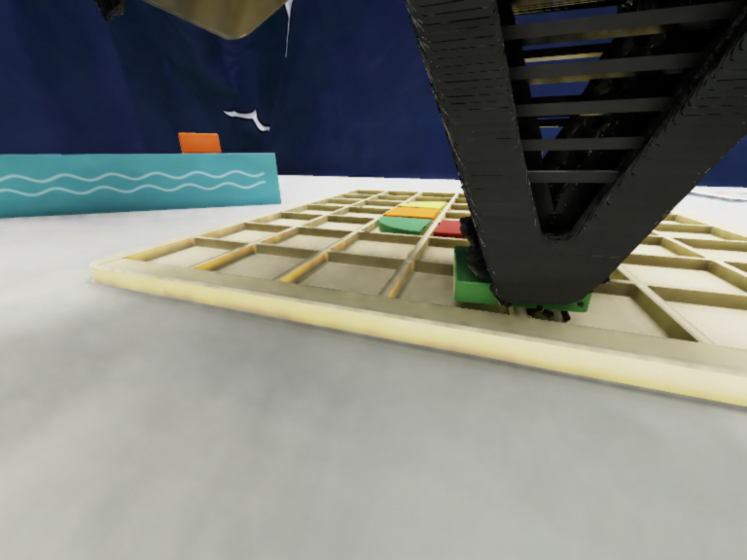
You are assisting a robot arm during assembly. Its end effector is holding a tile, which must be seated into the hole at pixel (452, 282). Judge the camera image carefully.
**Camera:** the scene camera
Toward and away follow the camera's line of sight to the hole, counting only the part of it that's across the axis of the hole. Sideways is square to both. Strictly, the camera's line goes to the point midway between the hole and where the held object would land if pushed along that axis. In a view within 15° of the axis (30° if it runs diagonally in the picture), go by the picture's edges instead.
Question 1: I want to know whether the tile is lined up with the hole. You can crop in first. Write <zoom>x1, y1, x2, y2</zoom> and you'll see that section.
<zoom>327, 80, 747, 500</zoom>
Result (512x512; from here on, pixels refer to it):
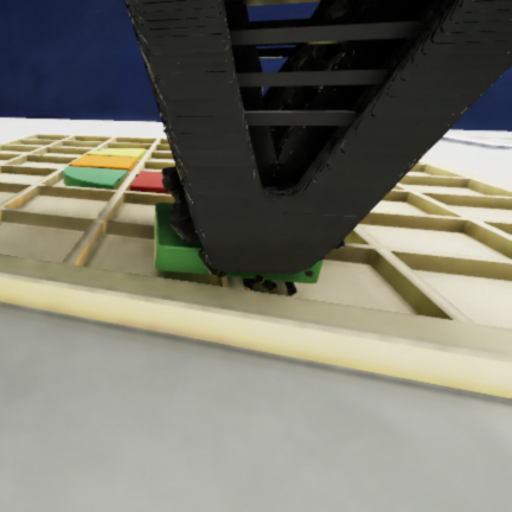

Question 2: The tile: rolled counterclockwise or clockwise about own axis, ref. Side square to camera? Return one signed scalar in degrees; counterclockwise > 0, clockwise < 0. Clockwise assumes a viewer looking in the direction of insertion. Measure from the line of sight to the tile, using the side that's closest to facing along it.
+12

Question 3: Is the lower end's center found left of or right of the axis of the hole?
right

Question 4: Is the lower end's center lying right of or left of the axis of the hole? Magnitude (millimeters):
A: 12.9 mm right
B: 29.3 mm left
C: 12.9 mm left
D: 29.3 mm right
A

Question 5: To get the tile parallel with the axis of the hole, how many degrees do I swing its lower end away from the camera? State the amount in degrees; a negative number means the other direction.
-1

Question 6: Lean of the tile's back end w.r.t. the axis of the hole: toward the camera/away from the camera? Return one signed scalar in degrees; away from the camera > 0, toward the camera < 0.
-1

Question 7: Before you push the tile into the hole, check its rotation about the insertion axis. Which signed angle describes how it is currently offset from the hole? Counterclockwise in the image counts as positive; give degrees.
+6°

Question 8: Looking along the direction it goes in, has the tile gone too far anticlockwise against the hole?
Yes
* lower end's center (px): (220, 247)
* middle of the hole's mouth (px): (153, 247)
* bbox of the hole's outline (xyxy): [71, 220, 229, 288]
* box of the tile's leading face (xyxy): [153, 221, 318, 285]
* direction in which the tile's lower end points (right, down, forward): [0.02, 0.92, 0.40]
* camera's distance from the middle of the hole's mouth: 8.2 cm
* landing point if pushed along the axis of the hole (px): (219, 253)
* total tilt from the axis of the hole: 1°
